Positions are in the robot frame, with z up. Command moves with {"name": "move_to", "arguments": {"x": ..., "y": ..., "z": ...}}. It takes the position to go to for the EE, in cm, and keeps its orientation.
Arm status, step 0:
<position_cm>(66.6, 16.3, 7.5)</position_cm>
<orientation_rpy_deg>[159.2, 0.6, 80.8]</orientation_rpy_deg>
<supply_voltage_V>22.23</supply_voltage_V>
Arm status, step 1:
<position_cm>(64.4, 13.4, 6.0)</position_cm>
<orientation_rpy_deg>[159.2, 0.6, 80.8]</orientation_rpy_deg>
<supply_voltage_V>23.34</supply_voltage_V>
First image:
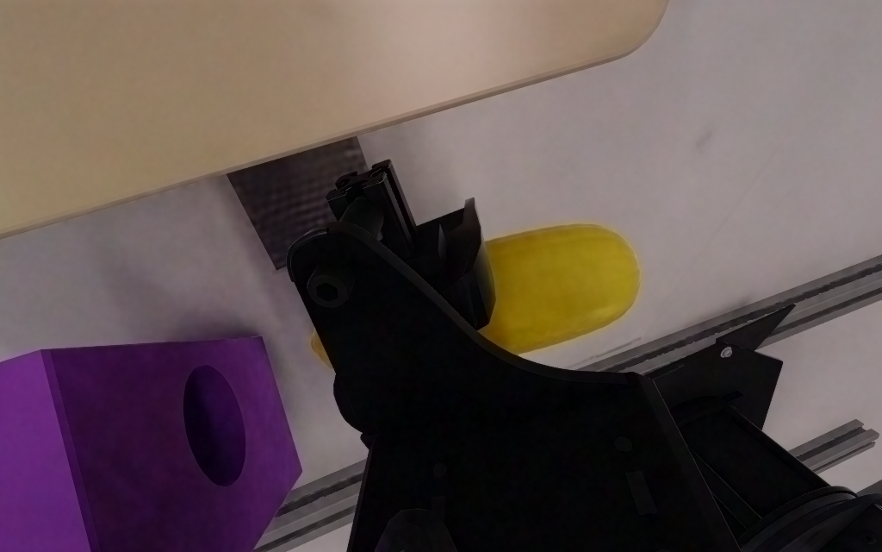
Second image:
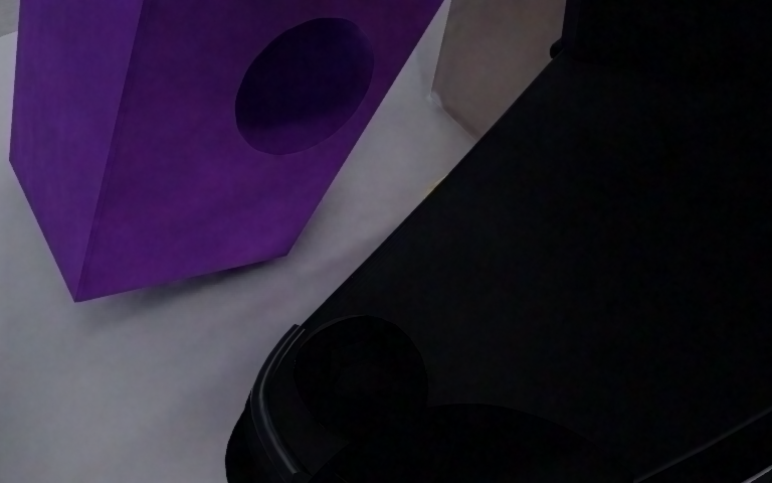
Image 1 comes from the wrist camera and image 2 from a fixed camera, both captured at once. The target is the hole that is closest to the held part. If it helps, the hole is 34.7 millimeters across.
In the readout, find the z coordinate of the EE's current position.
6.0
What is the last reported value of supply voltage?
23.34 V
